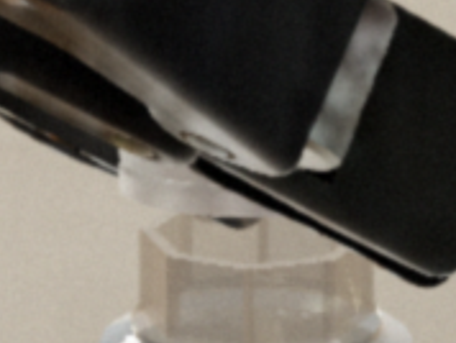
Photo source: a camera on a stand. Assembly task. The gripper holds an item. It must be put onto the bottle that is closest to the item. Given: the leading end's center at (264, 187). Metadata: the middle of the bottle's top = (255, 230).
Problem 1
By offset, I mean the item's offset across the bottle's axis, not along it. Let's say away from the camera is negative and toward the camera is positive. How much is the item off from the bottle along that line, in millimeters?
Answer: +5 mm

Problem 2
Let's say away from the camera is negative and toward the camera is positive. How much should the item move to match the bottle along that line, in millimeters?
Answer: -5 mm

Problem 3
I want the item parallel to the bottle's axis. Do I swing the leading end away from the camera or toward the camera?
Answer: Away

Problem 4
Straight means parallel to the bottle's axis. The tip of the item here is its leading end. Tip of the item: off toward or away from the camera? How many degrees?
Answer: Toward, 7°
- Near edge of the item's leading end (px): (263, 218)
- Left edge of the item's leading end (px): (119, 189)
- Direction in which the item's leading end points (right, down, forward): [0.02, 0.98, 0.17]
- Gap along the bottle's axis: 6 mm
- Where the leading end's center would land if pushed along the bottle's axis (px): (264, 246)
